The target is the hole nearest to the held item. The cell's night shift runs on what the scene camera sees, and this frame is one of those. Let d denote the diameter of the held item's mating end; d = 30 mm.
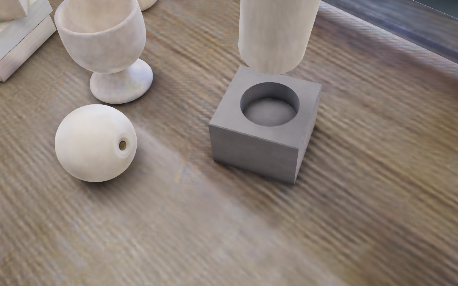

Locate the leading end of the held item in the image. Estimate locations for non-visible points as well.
(271, 45)
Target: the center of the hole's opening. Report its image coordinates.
(269, 103)
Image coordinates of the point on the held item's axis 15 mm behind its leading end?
(275, 24)
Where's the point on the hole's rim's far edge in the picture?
(270, 82)
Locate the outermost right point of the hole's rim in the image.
(299, 104)
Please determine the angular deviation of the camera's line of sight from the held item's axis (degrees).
35
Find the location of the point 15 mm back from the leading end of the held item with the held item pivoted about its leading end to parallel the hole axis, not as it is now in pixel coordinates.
(272, 17)
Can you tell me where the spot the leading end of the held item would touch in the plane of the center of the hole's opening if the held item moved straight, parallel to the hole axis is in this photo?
(269, 102)
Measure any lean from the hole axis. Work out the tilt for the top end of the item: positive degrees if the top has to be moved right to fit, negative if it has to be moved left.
-5°
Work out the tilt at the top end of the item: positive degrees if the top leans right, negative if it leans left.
+5°
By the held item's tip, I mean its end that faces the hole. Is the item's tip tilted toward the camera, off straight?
No.
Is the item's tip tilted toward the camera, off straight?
No.
